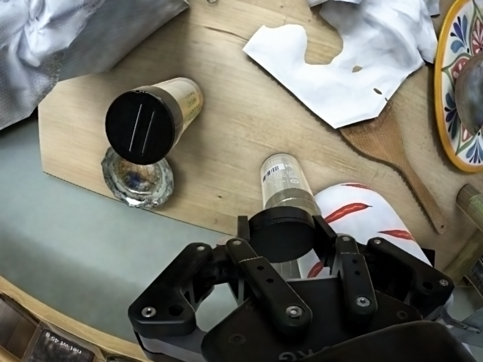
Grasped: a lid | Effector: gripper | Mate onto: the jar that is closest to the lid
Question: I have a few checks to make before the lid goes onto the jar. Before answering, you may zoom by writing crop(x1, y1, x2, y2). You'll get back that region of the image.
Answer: crop(200, 140, 370, 310)
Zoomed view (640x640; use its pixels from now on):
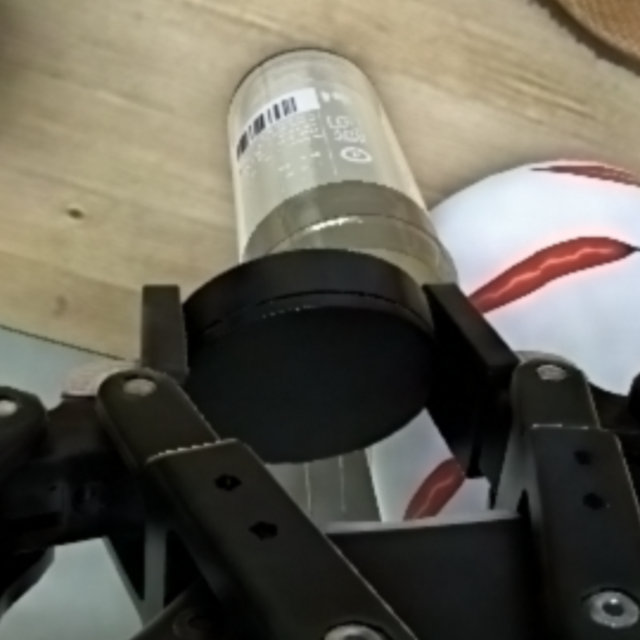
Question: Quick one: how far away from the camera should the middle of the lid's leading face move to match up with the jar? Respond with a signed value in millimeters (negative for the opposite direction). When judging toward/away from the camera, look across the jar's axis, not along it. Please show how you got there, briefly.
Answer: Leading end at (299, 340), jar at (356, 330)
Gap along the axis ≈ 12.0 mm
Pushed straight on, it lands at (293, 300)
Its miss has a component of 41.6 px nearer to the camera
Scale that way ≈ 3.68 px/mm
Offset = 41.6 / 3.68 = 11.3 mm
Final answer: 11.3
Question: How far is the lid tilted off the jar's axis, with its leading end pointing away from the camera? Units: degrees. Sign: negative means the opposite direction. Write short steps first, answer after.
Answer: Leading end at (299, 340)
10 mm back along its center line: (305, 382)
If it were straight, that would be at (304, 376)
The difference has a component of 7.0 px further from the camera
At about 3.87 px/mm, that's 7.0 / 3.87 = 1.8 mm
Its rear end leans asin(1.8 / 10) = 10° that way, so its leading end points nearer to the camera
Final answer: -10
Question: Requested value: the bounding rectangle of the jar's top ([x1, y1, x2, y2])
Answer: [246, 240, 461, 406]
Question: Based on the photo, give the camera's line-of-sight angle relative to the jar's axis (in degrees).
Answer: 42°
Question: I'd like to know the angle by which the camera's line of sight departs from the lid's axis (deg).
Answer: 53°
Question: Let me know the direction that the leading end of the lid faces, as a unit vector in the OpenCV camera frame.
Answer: [-0.02, -0.63, 0.77]
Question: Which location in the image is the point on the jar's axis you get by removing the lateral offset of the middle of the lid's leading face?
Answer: (365, 369)
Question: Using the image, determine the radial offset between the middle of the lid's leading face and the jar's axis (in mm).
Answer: 16.1 mm
